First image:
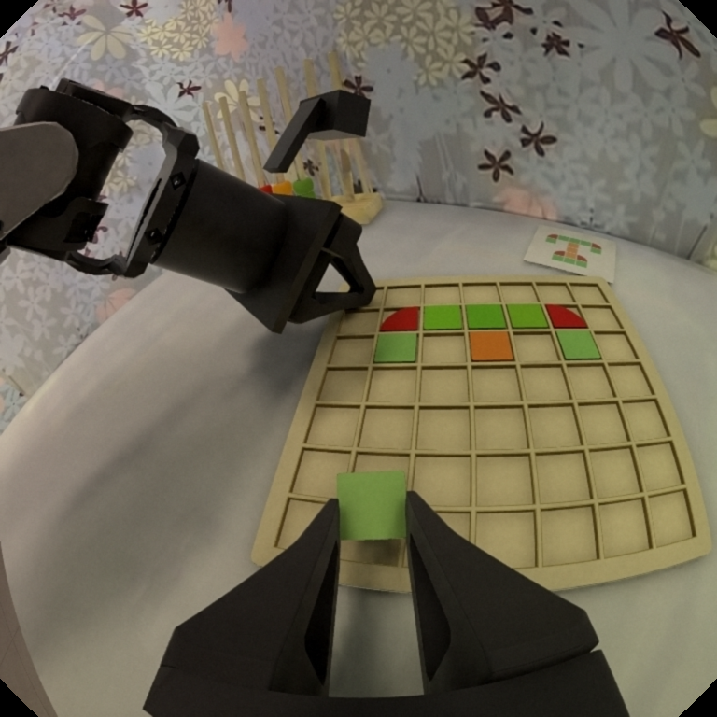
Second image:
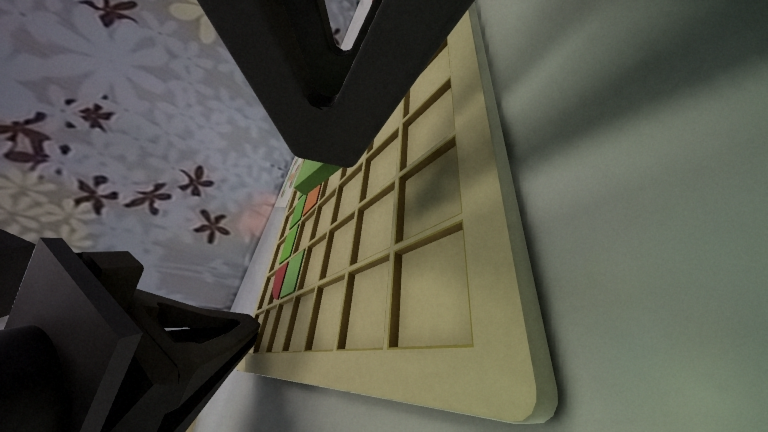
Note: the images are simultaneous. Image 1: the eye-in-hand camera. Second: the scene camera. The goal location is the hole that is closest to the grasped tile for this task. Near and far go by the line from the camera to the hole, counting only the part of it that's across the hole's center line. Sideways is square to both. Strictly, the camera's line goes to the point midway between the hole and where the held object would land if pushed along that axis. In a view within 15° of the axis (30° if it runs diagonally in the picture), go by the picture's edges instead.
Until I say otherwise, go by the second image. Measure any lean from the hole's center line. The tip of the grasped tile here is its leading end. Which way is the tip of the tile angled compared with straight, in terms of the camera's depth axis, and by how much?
Away from the camera, 2°
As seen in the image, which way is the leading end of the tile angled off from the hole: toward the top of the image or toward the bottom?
bottom
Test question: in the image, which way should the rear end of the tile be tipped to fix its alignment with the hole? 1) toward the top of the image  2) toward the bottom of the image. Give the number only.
2
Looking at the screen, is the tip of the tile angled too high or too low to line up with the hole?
Too low
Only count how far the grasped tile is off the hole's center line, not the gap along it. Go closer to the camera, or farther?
Closer.
